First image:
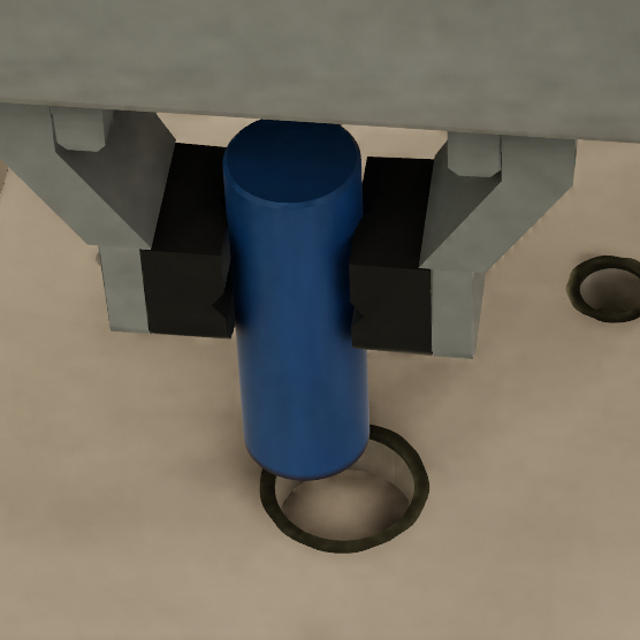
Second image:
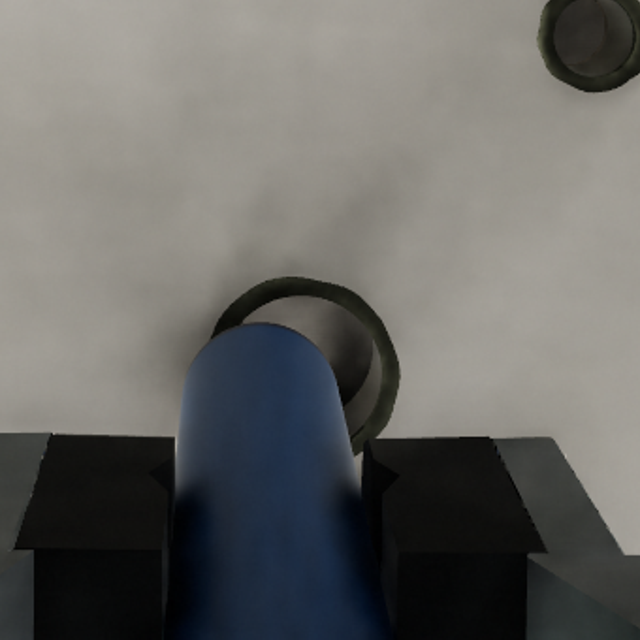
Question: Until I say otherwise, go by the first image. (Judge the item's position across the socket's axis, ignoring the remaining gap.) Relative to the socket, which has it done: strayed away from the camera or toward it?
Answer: away
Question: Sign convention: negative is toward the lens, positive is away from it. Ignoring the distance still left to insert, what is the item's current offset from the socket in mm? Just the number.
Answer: 2
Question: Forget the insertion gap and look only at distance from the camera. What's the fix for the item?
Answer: Move it toward the camera.
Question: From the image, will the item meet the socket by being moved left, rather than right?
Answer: No
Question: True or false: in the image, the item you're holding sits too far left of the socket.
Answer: True
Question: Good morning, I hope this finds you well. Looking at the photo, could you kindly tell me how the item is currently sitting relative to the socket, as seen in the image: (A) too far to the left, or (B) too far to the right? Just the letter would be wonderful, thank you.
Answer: A
